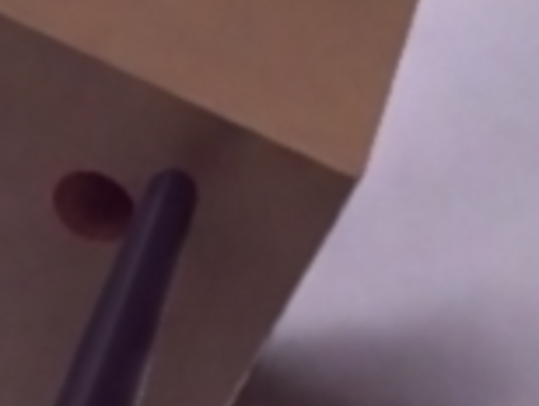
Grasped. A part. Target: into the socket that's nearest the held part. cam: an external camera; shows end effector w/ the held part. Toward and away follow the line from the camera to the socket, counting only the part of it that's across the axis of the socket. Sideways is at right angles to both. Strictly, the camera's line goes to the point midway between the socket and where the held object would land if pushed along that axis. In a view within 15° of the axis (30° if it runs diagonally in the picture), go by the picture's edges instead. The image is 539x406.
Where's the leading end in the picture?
[176, 180]

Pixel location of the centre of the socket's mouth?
[93, 206]

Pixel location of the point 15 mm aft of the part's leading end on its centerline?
[134, 298]

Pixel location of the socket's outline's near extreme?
[109, 176]

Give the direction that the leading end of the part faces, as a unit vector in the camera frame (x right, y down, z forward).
[0.25, -0.57, 0.78]

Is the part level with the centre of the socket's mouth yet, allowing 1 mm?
Yes

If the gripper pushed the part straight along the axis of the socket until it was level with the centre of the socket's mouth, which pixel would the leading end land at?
[179, 174]

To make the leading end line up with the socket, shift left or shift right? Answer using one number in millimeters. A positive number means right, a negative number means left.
-4.9

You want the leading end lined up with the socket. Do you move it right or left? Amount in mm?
4.9 mm left

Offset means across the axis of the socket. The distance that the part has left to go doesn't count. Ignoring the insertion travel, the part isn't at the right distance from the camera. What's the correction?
Move it farther from the camera.

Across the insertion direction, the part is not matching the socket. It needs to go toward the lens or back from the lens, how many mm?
Back from the lens, 7.2 mm.

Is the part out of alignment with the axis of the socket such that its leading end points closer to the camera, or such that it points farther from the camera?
Farther

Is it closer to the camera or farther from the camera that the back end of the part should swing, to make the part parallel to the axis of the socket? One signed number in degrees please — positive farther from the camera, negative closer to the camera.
3

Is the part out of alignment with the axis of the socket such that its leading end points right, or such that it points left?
Left

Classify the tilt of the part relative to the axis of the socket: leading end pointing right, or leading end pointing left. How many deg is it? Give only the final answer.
4° left
